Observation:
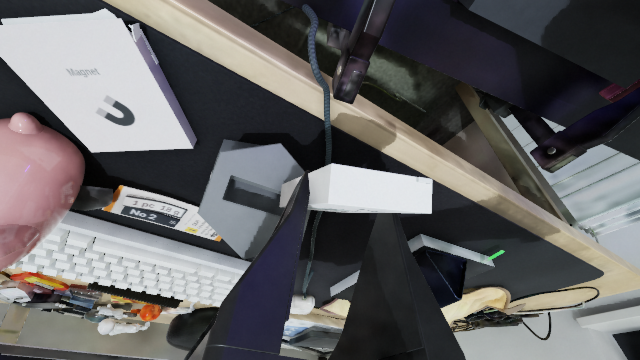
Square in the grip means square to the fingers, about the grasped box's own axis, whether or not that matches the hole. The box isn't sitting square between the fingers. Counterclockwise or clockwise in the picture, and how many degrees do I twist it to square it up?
Clockwise, 12°

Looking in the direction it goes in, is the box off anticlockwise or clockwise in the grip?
anticlockwise

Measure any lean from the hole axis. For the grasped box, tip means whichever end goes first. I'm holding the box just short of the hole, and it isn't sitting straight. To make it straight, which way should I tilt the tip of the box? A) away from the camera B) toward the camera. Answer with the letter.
B

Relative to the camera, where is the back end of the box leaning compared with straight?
Toward the camera

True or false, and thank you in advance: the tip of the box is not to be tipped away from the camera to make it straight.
True

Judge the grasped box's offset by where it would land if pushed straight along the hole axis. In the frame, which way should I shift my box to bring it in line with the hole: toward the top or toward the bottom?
top

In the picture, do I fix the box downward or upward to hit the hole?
Fix it upward in the picture.

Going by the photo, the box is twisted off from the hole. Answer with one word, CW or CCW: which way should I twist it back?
CW

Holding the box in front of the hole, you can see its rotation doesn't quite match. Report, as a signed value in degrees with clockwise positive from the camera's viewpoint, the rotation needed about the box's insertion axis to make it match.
+11 degrees

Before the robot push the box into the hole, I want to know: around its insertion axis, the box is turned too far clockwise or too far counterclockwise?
Too far counterclockwise

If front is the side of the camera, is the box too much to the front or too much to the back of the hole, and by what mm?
Too much to the back, 34.8 mm.

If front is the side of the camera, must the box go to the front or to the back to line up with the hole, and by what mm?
To the front, 34.8 mm.

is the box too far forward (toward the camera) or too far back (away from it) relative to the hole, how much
too far back, 34.8 mm
